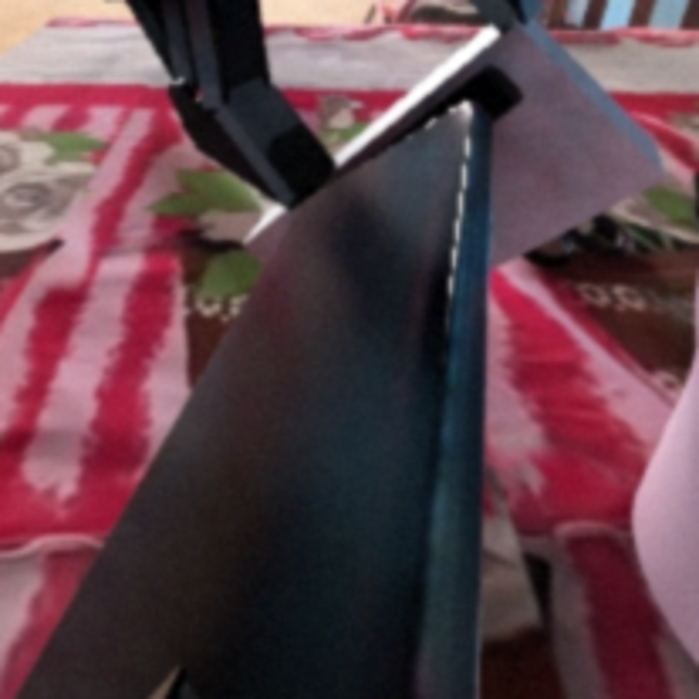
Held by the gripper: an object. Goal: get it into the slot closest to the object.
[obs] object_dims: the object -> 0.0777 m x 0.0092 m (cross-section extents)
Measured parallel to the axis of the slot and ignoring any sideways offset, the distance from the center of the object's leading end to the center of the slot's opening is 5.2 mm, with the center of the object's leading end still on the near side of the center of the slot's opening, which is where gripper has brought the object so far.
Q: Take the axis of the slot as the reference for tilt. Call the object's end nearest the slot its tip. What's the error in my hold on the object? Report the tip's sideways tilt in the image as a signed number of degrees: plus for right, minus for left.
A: -4°
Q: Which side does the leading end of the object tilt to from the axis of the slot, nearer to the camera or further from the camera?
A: further
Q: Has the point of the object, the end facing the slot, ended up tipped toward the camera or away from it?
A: Away from it
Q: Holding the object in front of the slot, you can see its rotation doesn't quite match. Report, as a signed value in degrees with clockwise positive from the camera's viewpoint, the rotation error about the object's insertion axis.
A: +7 degrees
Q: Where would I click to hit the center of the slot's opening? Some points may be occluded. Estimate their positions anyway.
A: (405, 159)
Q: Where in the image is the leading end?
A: (388, 161)
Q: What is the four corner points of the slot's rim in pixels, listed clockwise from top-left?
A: (316, 202), (484, 69), (519, 105), (343, 230)
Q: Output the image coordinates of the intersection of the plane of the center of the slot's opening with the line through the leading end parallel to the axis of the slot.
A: (392, 153)
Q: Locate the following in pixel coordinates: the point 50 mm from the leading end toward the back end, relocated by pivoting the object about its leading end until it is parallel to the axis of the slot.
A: (335, 263)
